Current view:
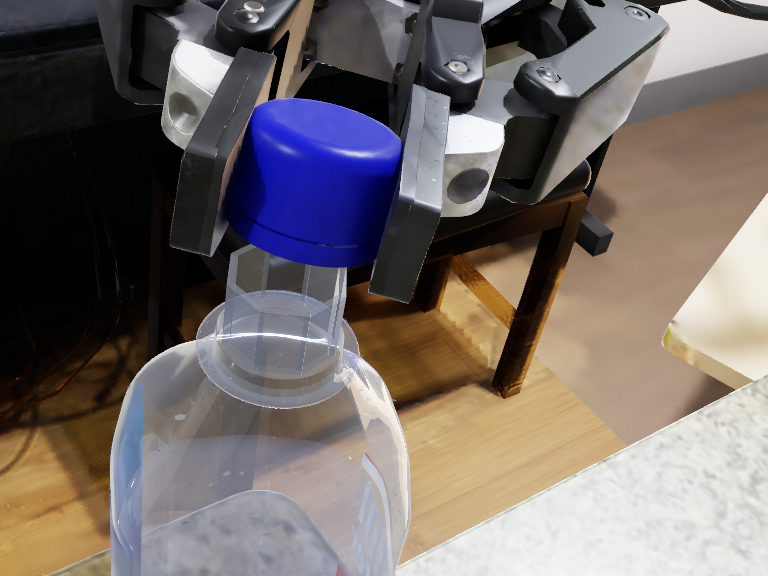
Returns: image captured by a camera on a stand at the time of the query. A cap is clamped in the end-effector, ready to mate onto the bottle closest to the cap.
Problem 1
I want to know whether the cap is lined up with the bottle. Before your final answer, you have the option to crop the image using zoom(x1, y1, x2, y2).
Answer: zoom(170, 80, 480, 390)
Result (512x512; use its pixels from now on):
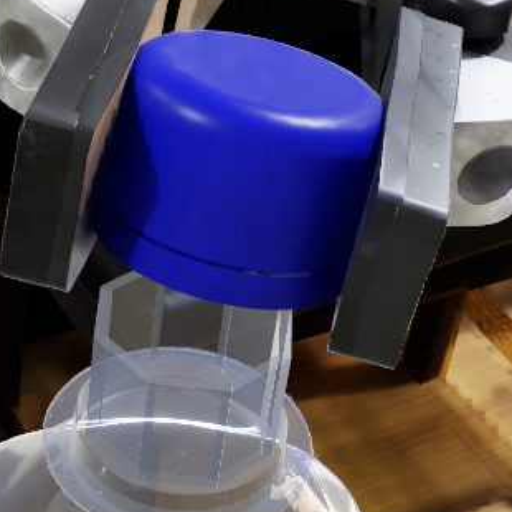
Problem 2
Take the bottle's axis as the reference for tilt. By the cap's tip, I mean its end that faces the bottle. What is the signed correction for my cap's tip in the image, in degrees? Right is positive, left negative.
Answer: 5°
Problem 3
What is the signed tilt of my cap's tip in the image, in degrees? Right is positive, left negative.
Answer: -5°
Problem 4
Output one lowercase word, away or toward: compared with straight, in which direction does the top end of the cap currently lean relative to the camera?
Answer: away
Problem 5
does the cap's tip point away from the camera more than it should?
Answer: no
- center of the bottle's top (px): (195, 321)
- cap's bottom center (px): (222, 246)
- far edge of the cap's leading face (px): (226, 195)
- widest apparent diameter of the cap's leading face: 267 px
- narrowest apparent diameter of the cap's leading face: 107 px
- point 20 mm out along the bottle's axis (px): (214, 179)
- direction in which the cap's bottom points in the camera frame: [-0.26, 0.86, 0.43]
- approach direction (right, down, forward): [-0.16, 0.75, 0.64]
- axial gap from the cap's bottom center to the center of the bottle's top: 11.6 mm
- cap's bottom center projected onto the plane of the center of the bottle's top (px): (210, 326)
